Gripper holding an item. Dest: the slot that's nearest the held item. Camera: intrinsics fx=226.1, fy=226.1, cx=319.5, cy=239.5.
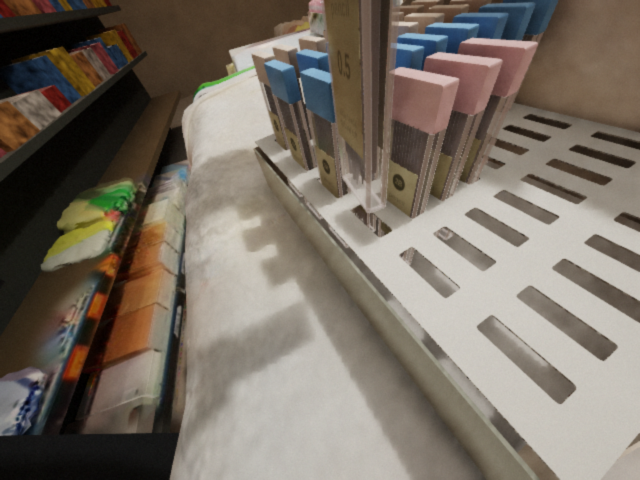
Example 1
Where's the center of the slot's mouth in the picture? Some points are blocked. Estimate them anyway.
(370,219)

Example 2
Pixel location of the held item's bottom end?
(361,192)

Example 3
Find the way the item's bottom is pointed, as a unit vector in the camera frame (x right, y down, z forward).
[0.17, 0.64, 0.75]

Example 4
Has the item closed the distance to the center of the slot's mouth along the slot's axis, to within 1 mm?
No

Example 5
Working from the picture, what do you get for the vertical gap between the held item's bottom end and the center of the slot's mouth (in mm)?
19.0 mm

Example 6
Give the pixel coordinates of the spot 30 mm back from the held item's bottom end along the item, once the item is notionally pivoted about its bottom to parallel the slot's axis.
(358,56)

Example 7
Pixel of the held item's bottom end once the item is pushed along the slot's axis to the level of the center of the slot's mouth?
(362,236)

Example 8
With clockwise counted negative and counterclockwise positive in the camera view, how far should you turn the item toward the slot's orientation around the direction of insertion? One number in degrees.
+12.0°

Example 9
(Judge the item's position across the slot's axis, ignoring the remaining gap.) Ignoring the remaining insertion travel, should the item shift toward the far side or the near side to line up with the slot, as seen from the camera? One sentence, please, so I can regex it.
It should shift toward the far side.

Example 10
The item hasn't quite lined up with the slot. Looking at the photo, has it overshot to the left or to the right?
It has overshot to the left.

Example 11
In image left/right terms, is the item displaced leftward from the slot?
Yes
